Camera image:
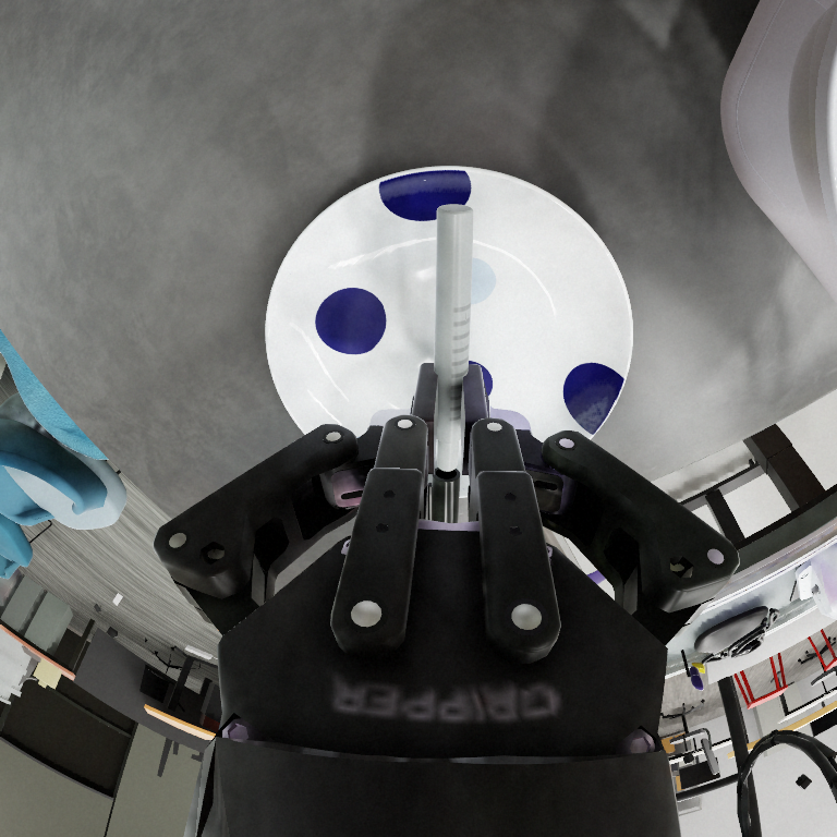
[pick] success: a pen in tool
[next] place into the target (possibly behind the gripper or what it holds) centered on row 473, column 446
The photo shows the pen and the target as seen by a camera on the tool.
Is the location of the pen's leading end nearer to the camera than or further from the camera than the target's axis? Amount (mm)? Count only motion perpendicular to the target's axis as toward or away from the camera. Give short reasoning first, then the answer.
Leading end at [447, 463], target at [446, 473]
Gap along the axis ≈ 5.0 mm
Pushed straight in, it lands at [446, 473]
Its miss has a component of 0.2 px nearer to the camera
Scale that way ≈ 1.32 px/mm
Offset = 0.2 / 1.32 = 0.2 mm
So: nearer, 0.2 mm
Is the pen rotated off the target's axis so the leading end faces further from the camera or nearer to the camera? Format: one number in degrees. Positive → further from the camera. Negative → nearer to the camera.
16
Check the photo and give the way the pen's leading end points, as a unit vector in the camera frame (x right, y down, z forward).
[0.02, 0.73, 0.68]
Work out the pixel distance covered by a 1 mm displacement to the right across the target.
2.3
